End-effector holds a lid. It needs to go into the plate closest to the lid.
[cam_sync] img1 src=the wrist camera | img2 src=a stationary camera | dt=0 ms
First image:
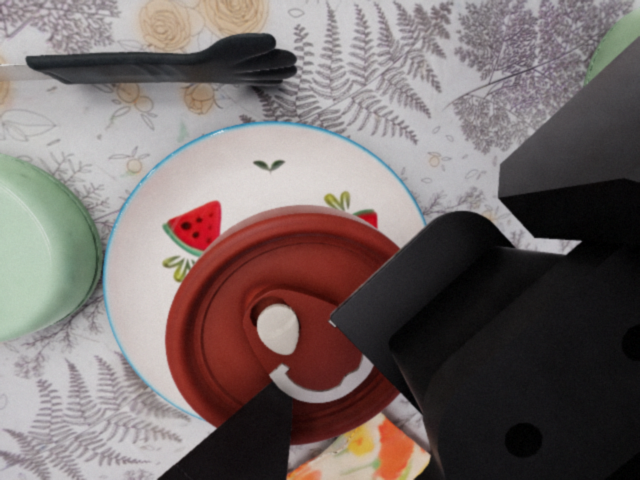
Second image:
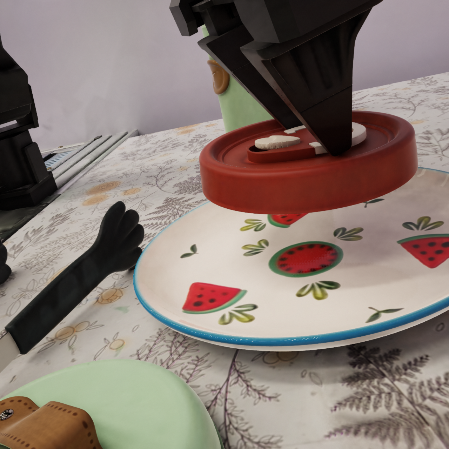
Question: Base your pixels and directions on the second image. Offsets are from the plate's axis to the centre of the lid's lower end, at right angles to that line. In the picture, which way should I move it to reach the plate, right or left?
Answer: left
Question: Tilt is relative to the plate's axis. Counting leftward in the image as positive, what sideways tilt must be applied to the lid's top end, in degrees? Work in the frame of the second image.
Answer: 3.7°
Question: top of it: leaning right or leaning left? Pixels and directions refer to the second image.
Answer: right
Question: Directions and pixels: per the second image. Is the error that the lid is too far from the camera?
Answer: Yes
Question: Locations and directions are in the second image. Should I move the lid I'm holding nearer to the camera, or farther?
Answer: I should move it nearer.
